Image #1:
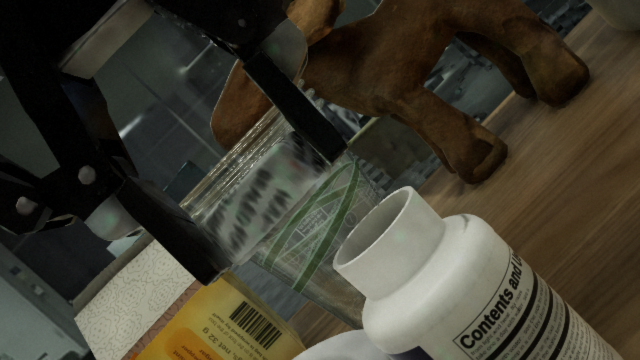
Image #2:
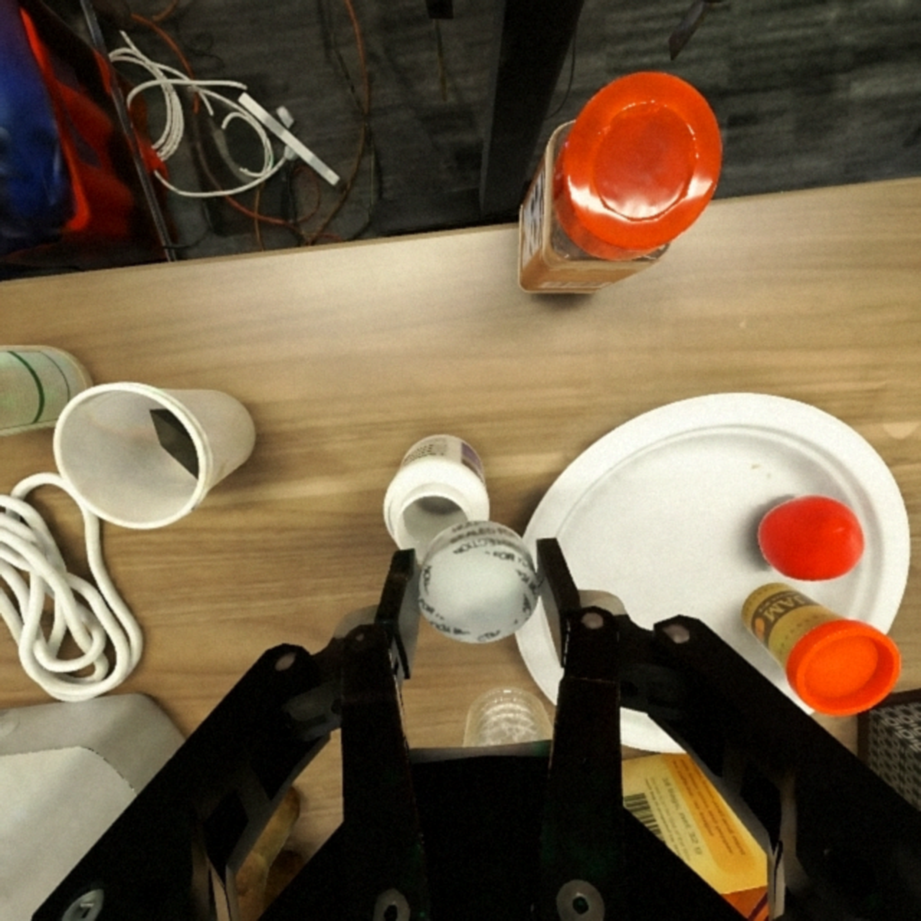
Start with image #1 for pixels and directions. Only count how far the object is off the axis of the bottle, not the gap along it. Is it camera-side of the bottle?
No.
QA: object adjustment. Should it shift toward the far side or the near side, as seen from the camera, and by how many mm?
Near side, 9.5 mm
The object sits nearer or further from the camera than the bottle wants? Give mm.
Further, 9.5 mm.
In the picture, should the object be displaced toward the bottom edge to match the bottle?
No
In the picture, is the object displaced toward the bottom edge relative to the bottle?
Yes
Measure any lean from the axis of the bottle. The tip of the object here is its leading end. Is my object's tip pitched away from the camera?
No.
